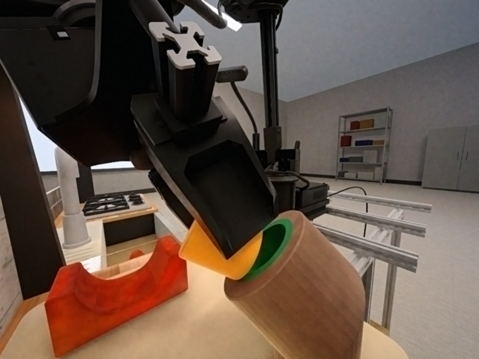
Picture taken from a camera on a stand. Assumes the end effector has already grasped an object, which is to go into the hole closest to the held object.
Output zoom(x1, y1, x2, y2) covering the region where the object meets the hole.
zoom(150, 169, 340, 359)
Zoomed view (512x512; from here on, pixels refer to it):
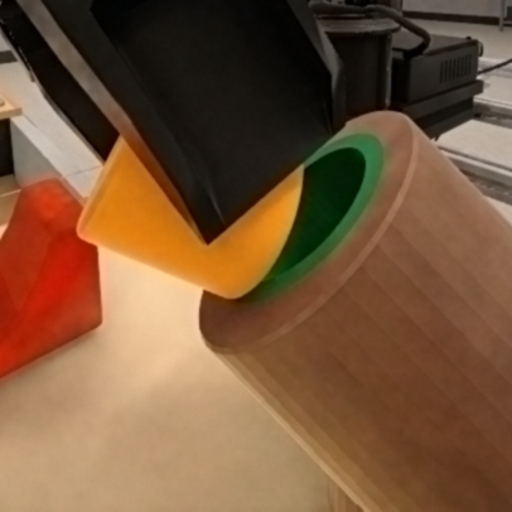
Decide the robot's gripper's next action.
Tilt the object's rear end 20° right and 6° farther from the camera, pivoting on its leading end. Shift the object 4.7 mm right and 0.8 mm farther from the camera. Then push it straight in.
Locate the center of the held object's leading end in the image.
[260, 211]
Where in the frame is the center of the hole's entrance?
[299, 209]
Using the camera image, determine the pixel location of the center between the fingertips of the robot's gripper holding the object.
[231, 184]
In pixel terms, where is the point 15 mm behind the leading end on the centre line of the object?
[176, 173]
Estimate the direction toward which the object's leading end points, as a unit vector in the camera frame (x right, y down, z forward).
[0.87, 0.46, 0.16]
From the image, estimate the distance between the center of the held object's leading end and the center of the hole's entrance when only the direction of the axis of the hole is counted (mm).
4.8
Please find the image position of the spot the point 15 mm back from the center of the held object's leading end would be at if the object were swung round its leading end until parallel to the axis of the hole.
[195, 143]
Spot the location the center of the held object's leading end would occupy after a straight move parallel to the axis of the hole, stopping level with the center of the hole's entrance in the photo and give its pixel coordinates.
[281, 233]
